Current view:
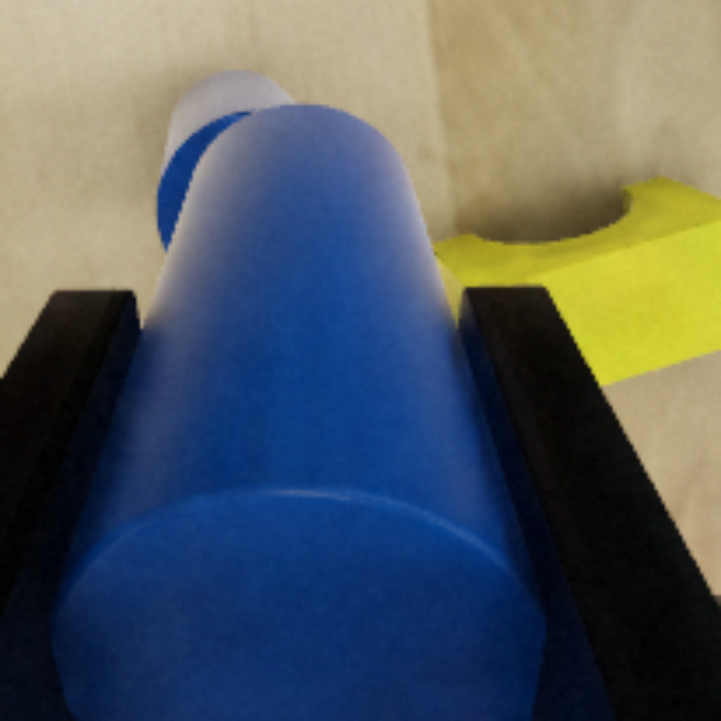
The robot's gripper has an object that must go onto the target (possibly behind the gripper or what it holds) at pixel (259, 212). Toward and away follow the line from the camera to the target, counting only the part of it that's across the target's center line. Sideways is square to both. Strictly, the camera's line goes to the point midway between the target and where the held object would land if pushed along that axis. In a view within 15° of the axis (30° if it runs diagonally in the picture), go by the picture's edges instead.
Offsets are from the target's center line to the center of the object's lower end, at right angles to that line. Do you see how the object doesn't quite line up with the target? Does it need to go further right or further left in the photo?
It needs to go further left.

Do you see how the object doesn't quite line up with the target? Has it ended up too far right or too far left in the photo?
It's ended up too far right.

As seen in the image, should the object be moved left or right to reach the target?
Left

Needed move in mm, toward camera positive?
-1 mm

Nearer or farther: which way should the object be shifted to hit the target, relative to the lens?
Farther

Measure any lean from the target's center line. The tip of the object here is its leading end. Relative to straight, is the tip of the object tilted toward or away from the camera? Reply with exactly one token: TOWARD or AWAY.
TOWARD

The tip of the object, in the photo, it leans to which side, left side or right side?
right

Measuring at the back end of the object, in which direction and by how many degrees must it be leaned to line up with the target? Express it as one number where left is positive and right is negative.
-11°
